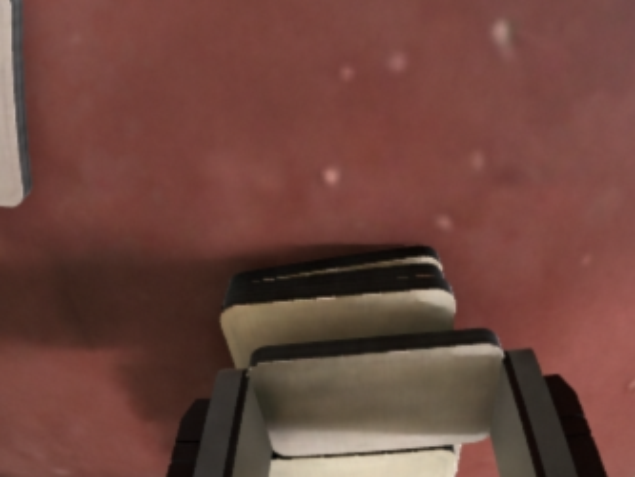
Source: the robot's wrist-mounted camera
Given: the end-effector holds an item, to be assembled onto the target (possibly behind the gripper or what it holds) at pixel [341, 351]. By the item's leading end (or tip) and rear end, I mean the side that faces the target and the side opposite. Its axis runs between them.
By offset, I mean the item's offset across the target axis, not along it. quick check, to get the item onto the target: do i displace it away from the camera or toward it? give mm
toward the camera, 2.0 mm

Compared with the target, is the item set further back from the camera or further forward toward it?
Further back

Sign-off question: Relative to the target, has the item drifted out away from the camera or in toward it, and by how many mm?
Out away from the camera, 2.0 mm

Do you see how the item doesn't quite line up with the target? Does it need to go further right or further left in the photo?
It needs to go further left.

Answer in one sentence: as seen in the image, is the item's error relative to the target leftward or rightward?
Its error is rightward.

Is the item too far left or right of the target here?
right
